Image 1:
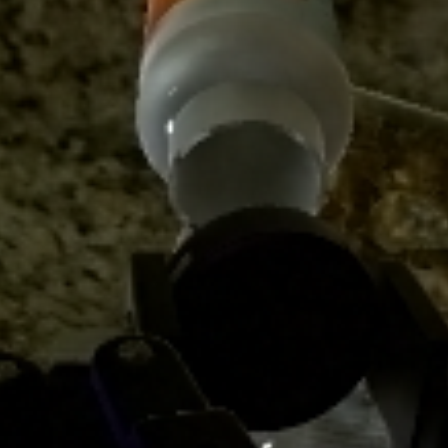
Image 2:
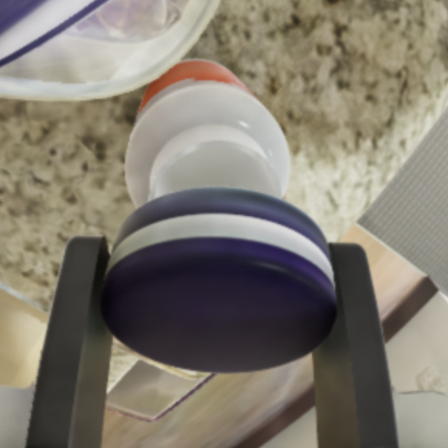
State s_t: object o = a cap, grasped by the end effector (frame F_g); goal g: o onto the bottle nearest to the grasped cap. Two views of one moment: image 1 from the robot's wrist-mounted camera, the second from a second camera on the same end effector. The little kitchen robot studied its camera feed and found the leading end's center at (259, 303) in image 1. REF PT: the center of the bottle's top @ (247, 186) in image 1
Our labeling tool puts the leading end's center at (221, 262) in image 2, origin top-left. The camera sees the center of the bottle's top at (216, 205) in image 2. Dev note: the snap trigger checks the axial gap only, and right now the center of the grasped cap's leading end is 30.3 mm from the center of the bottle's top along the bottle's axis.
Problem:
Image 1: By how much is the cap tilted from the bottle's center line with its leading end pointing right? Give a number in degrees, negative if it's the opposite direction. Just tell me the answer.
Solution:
-10
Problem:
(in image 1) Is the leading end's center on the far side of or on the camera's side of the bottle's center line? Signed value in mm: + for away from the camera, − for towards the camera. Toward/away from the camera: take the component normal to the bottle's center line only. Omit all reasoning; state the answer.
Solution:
3.3
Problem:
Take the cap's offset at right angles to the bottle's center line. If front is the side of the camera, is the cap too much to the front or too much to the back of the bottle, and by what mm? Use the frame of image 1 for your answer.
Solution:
Too much to the back, 3.3 mm.
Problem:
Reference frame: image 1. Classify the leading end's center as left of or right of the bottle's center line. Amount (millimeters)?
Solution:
1.8 mm right
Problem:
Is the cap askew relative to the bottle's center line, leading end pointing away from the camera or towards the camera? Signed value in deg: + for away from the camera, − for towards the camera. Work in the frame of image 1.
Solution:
19
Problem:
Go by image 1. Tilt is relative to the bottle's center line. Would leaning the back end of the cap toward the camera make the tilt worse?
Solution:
Yes
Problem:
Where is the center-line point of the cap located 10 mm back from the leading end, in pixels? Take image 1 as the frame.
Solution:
(269, 329)
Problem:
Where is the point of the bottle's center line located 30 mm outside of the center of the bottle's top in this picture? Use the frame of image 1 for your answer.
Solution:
(249, 290)
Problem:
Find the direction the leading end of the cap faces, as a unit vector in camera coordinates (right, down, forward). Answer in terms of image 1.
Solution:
[-0.03, -0.31, 0.95]
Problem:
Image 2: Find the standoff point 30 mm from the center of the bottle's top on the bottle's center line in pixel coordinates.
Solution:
(231, 274)
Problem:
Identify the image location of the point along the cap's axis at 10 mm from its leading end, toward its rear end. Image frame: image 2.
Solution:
(218, 308)
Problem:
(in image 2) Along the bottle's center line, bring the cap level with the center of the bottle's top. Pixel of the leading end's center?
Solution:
(207, 194)
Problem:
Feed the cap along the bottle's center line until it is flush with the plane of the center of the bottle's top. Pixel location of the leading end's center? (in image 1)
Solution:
(256, 198)
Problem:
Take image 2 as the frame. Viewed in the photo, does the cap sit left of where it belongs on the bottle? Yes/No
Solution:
Yes
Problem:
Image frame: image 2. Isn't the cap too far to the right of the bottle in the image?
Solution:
No
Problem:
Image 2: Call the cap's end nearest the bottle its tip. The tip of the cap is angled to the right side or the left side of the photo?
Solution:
It is angled to the right side.
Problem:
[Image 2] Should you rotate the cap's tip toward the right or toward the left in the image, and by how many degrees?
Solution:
Toward the left, 12°
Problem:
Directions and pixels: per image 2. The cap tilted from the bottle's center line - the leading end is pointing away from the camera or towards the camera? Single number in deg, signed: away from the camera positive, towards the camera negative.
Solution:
-19
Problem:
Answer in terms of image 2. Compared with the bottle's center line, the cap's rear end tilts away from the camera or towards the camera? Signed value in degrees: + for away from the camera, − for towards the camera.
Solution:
19
